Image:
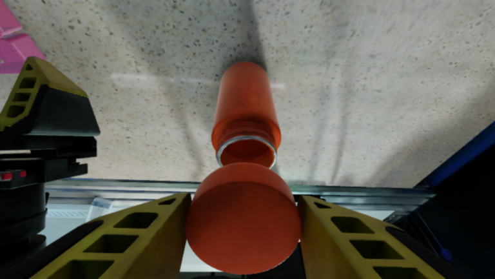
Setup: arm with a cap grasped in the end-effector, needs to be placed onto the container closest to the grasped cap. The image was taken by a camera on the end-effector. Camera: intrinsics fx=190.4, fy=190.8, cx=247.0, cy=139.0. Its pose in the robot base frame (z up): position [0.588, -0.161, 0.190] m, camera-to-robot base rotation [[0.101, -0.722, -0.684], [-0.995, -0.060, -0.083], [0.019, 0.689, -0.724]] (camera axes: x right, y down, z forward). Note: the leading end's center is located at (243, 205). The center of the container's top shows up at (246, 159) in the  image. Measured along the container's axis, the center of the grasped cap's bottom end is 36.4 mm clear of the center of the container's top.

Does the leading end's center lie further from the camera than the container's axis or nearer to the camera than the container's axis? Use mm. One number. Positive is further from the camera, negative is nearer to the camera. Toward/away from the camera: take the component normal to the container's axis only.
-5.6

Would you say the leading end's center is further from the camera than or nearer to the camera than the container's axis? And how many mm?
nearer, 5.6 mm

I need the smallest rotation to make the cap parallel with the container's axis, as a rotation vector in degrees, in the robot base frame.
[3, -25, 0]

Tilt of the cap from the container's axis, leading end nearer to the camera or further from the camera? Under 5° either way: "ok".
further

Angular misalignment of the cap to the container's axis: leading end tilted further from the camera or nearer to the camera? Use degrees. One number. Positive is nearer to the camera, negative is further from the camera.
-25

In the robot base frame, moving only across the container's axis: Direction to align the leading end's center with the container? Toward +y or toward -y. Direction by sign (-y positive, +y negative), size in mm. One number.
2.7

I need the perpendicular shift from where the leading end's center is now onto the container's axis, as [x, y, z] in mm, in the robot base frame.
[-5.4, -2.7, 0.0]

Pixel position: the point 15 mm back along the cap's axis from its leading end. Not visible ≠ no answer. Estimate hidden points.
(243, 227)

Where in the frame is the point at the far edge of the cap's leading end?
(244, 242)

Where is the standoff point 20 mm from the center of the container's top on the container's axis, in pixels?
(247, 184)

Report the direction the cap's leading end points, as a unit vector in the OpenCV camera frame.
[-0.01, -0.32, 0.95]

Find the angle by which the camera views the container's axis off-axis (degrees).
49°

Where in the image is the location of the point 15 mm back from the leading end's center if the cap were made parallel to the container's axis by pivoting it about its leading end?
(243, 236)

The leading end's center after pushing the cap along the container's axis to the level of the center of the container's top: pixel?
(243, 153)
